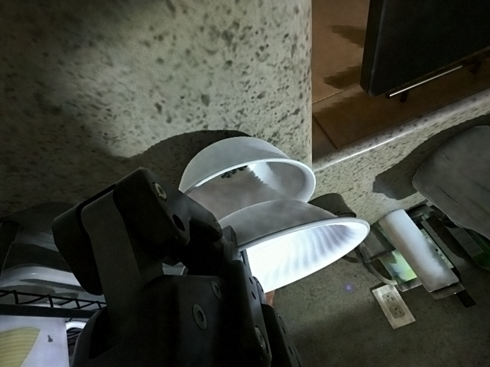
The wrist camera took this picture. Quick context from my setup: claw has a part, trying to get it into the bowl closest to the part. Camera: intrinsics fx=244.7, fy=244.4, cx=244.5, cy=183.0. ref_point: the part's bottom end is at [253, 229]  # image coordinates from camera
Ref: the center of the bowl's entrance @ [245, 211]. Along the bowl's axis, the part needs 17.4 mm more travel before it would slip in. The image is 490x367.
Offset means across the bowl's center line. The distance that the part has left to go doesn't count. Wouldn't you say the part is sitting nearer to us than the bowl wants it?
No
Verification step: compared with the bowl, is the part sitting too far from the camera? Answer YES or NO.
YES
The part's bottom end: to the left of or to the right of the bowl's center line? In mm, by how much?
1.1 mm right
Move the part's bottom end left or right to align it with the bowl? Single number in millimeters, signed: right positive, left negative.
-1.1
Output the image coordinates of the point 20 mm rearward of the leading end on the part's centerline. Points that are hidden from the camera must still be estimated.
[260, 248]
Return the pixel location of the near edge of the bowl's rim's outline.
[230, 170]
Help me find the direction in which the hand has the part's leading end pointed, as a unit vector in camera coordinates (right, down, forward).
[-0.31, -0.79, 0.53]
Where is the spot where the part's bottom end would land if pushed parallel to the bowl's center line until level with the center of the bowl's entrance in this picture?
[248, 214]
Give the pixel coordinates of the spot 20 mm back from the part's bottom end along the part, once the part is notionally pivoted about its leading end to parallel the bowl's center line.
[260, 248]
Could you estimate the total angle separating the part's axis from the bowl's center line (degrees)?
1
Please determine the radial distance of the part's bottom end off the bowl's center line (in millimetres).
8.7
